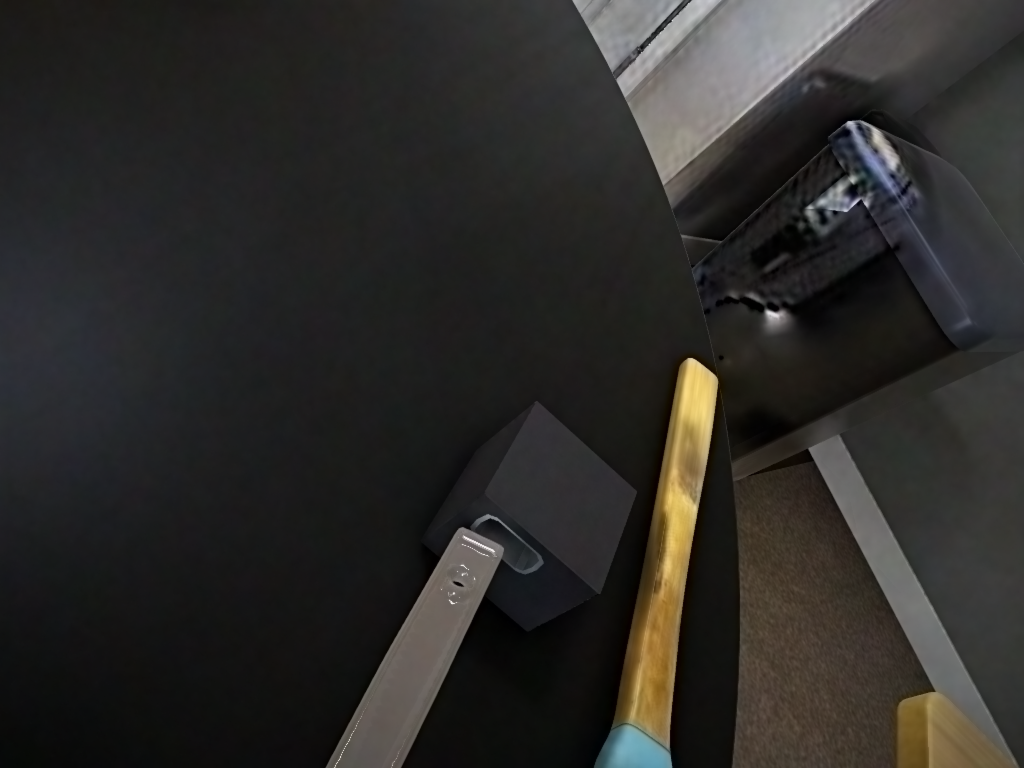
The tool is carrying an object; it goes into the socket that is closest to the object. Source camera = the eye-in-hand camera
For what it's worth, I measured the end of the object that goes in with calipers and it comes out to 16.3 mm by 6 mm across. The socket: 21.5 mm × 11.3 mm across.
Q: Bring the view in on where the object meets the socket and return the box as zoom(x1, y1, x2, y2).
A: zoom(330, 440, 580, 690)
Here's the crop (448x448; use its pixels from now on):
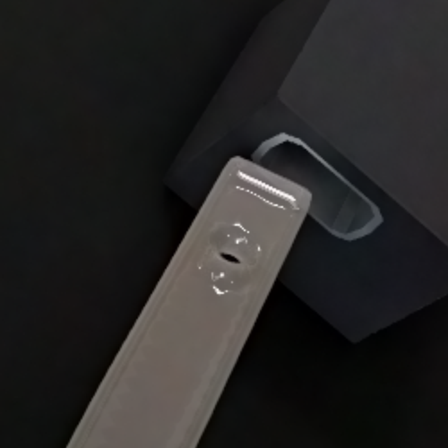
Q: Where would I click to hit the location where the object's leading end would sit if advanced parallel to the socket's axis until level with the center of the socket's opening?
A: [277, 166]
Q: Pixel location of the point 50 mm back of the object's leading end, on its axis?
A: [153, 397]
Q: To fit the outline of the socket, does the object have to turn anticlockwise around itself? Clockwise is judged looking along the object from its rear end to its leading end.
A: no
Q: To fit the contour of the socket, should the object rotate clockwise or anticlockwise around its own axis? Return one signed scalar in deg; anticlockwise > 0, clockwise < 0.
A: -22
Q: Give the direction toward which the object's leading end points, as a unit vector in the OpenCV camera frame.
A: [0.30, -0.46, 0.83]
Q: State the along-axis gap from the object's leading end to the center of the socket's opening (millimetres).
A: 3.1 mm
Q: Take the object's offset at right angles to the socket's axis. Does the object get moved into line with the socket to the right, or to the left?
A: right
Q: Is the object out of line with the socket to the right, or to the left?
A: left
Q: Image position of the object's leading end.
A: [270, 179]
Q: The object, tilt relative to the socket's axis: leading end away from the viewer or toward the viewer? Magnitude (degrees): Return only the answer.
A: away, 7°
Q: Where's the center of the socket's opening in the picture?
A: [316, 188]
